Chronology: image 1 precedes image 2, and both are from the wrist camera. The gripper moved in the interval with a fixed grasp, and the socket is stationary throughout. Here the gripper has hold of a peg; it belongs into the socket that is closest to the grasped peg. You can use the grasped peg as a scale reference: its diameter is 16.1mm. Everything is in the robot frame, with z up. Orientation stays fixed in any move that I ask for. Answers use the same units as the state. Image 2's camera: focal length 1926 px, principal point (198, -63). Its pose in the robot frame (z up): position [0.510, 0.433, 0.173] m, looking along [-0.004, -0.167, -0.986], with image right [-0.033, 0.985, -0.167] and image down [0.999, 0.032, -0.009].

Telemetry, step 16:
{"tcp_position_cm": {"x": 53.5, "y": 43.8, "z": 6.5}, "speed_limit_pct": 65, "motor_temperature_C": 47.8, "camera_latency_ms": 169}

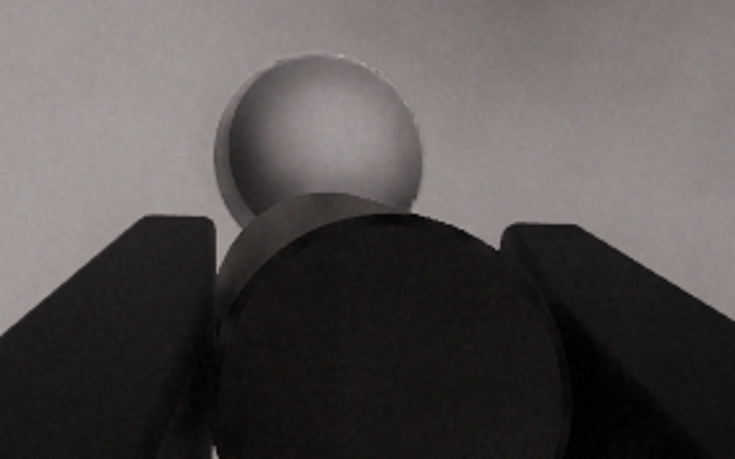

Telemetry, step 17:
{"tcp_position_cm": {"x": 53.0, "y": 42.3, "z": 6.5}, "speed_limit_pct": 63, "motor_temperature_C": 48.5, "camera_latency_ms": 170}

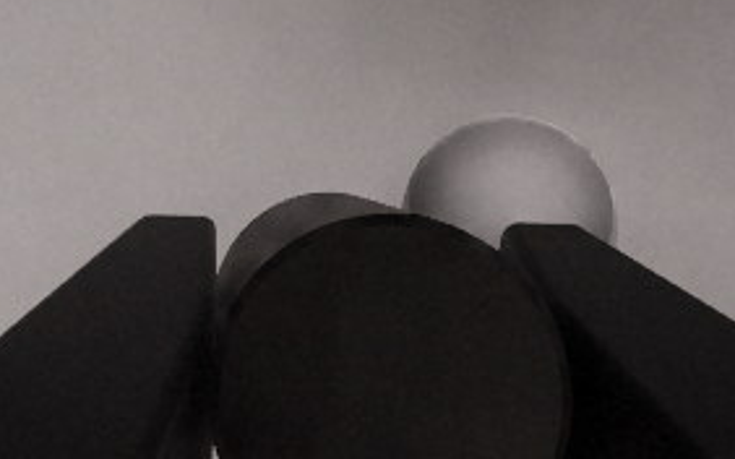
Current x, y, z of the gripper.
{"x": 53.0, "y": 42.3, "z": 6.5}
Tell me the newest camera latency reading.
170 ms
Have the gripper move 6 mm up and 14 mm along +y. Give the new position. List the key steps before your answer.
Now at {"x": 53.0, "y": 42.3, "z": 6.5}
Move by {"x": 0.0, "y": 1.4, "z": 0.6}
x: 53.0 + 0.0 = 53.0
y: 42.3 + 1.4 = 43.7
z: 6.5 + 0.6 = 7.1
Answer: {"x": 53.0, "y": 43.7, "z": 7.1}
